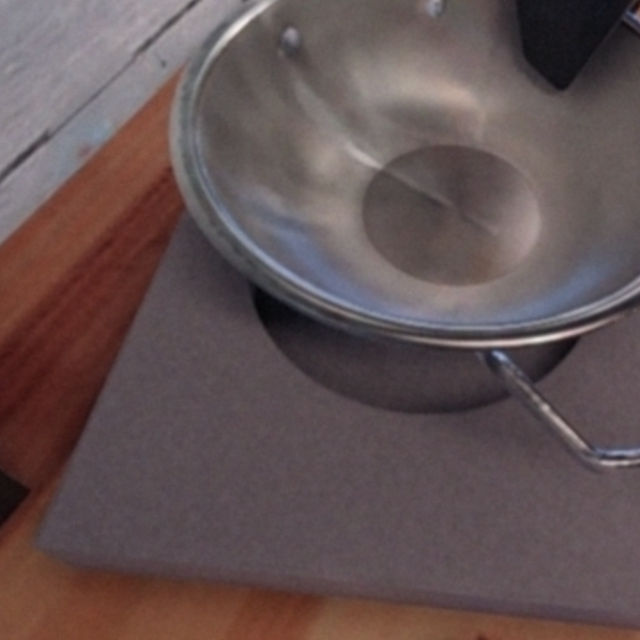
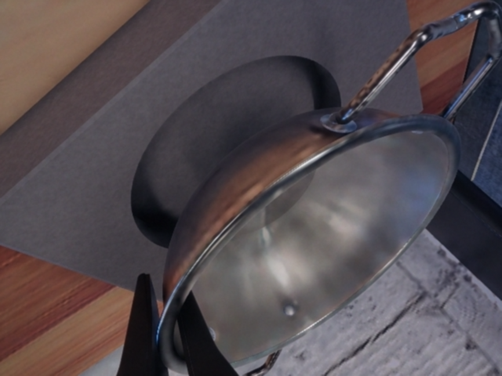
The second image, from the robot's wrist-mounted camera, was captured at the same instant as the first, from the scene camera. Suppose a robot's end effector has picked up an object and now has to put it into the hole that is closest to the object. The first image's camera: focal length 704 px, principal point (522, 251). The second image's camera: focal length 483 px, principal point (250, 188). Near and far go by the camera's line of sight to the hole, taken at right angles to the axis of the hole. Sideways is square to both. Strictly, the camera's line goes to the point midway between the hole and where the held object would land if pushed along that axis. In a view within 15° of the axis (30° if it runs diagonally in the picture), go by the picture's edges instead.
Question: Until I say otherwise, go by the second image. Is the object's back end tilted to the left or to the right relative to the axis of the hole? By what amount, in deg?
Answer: Left, 1°
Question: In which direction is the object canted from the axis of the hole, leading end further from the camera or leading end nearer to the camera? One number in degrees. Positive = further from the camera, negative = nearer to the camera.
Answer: 0
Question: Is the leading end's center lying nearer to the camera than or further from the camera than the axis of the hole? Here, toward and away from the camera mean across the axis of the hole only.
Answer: Nearer
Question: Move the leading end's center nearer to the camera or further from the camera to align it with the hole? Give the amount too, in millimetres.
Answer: Further, 3.9 mm
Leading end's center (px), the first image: (452, 212)
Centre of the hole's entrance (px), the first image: (430, 249)
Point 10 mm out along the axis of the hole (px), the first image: (432, 223)
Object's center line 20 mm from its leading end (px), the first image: (459, 146)
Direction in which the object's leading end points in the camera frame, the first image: [-0.15, 0.58, 0.80]
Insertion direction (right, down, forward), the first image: [-0.16, 0.56, 0.81]
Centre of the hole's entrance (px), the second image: (245, 165)
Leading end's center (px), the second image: (265, 190)
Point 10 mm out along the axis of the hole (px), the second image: (262, 184)
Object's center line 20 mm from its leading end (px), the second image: (303, 237)
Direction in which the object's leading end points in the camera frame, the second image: [-0.53, -0.66, 0.54]
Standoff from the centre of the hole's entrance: 14.7 mm
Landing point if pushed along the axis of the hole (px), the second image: (240, 160)
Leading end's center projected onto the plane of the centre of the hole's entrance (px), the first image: (447, 250)
